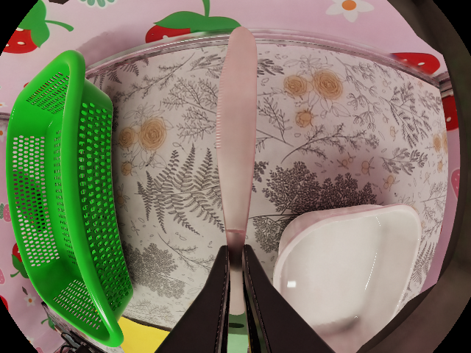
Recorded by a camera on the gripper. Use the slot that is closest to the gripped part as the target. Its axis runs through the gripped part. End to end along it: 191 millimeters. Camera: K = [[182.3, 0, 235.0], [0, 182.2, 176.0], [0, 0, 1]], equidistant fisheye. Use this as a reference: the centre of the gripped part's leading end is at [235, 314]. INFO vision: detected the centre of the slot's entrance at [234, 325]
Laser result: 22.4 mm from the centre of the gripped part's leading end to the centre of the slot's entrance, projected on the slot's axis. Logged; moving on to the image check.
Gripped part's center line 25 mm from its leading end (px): [235, 301]
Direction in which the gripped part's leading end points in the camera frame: [-0.01, 0.93, 0.36]
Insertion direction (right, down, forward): [-0.02, 1.00, 0.06]
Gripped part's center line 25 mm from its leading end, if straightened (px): [235, 294]
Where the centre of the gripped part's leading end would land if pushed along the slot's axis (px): [234, 329]
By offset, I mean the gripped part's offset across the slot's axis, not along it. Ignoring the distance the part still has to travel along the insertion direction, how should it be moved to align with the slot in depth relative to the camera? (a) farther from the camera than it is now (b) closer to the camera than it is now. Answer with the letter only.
a
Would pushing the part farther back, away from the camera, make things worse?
No
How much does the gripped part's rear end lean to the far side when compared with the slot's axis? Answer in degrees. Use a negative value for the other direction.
-17.4
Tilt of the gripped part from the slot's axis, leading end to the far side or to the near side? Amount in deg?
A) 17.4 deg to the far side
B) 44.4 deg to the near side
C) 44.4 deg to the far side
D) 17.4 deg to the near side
A
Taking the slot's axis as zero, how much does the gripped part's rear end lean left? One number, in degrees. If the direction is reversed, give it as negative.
0.2
